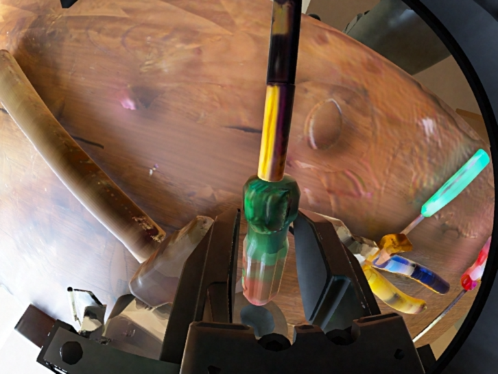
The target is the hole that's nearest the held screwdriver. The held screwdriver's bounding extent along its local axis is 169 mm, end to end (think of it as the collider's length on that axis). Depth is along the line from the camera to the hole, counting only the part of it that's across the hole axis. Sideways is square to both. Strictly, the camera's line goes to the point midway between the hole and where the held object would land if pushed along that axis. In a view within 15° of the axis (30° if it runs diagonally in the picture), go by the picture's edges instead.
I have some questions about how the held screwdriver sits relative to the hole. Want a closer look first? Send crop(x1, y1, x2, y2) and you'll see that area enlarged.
crop(150, 130, 390, 370)
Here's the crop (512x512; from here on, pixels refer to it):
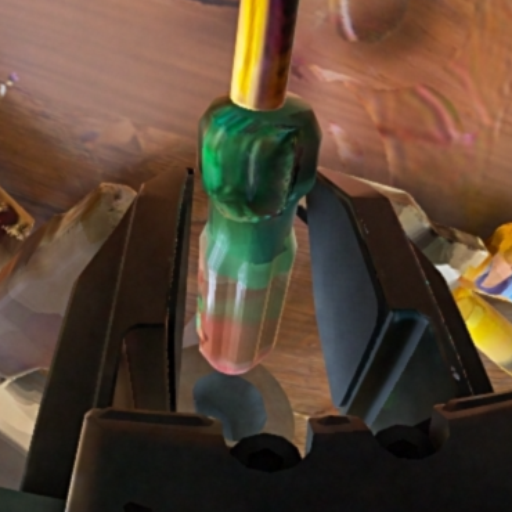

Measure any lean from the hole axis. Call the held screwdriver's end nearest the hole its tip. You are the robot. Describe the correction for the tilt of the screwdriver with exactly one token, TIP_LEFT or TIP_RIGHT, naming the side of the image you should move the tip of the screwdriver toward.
TIP_LEFT

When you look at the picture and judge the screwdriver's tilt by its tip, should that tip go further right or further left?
The tip should go further left.

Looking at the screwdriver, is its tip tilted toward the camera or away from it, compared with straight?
away

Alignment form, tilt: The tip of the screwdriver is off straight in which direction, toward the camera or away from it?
The tip is off straight by 18° away from the camera.

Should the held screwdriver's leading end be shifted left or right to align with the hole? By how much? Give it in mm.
Right, 11 mm

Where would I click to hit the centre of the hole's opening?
(230, 404)

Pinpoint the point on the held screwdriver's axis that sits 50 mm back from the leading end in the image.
(251, 230)

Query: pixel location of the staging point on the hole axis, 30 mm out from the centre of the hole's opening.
(281, 356)

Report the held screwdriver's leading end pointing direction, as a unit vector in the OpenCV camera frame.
[-0.05, 0.88, 0.48]

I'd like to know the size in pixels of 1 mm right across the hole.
3.0

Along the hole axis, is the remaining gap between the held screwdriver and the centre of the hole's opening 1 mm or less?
No

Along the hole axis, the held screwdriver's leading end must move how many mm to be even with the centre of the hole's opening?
21 mm

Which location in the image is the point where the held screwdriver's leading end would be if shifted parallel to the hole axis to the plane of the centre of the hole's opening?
(201, 387)

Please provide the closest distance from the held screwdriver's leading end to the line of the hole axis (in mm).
11 mm
